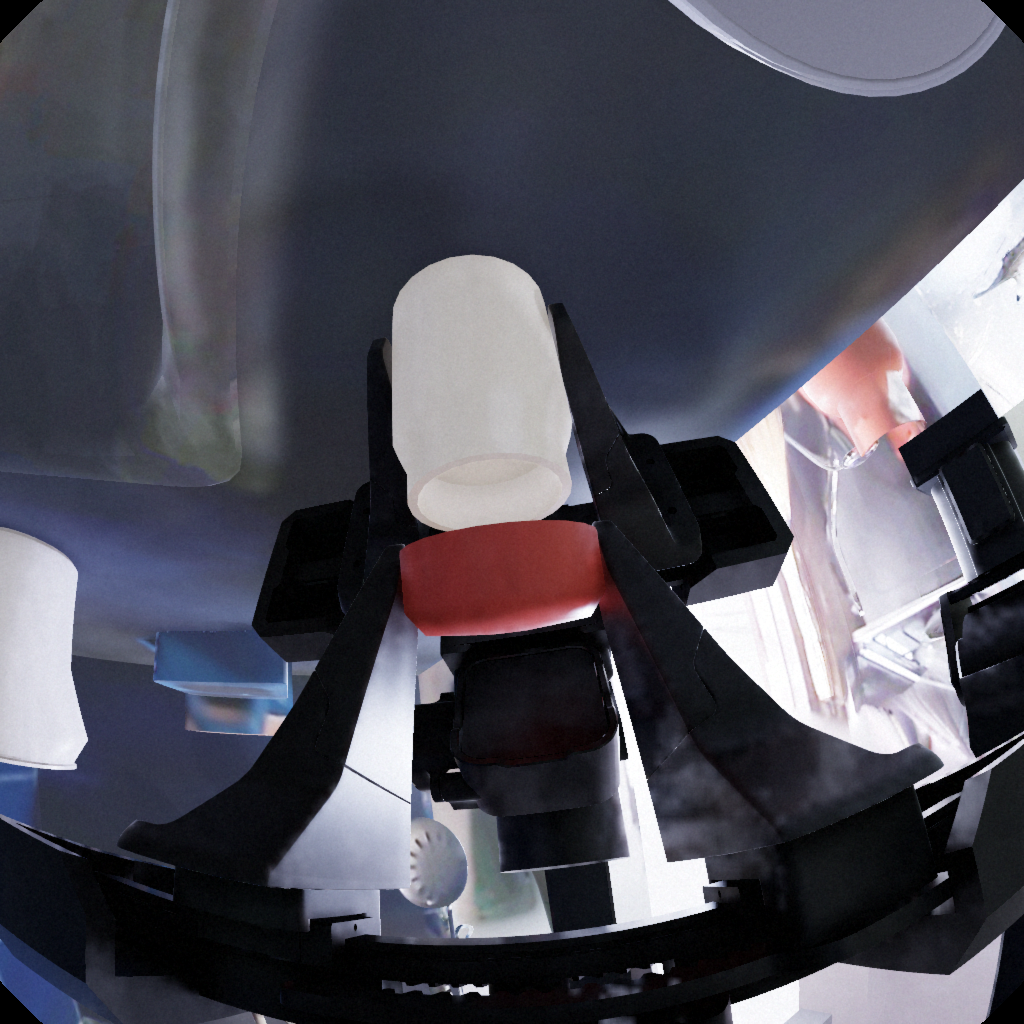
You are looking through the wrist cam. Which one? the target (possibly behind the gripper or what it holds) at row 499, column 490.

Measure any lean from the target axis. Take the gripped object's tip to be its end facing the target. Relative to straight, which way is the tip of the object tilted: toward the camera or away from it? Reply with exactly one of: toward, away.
toward
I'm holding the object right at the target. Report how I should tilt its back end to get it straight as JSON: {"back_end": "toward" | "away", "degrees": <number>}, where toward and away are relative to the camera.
{"back_end": "toward", "degrees": 11}
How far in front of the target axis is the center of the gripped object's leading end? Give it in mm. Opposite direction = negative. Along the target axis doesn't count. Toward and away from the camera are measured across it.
-6.6
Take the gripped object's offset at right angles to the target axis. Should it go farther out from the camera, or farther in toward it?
Farther in toward the camera, 6.6 mm.
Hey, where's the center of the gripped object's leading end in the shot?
(498, 547)
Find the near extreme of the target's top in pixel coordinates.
(484, 453)
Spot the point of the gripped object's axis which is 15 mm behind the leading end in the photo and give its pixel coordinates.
(507, 618)
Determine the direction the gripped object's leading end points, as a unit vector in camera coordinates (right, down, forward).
[-0.12, -0.96, 0.26]
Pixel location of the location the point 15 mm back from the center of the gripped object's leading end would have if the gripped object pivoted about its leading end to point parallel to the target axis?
(507, 615)
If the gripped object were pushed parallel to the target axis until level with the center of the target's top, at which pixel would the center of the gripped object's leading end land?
(494, 513)
